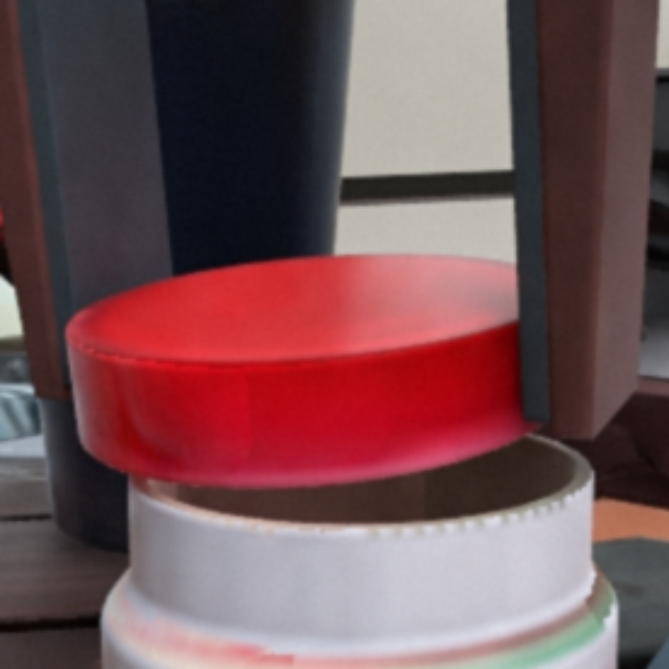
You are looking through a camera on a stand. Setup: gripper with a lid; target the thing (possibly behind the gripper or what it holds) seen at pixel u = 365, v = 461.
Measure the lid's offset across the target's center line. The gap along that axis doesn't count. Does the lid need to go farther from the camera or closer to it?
Closer to the camera, by 7.5 mm.
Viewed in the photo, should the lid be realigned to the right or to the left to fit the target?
Right
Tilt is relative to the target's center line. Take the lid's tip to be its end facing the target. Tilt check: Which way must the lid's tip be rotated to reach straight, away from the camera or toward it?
The tip must be rotated 6° toward the camera.
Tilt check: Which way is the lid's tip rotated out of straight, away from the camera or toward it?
The tip is rotated 6° away from the camera.
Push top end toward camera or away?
away
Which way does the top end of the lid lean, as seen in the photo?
Left
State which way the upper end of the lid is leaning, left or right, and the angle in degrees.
Left, 5 degrees
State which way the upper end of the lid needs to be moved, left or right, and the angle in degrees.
Right, 5 degrees
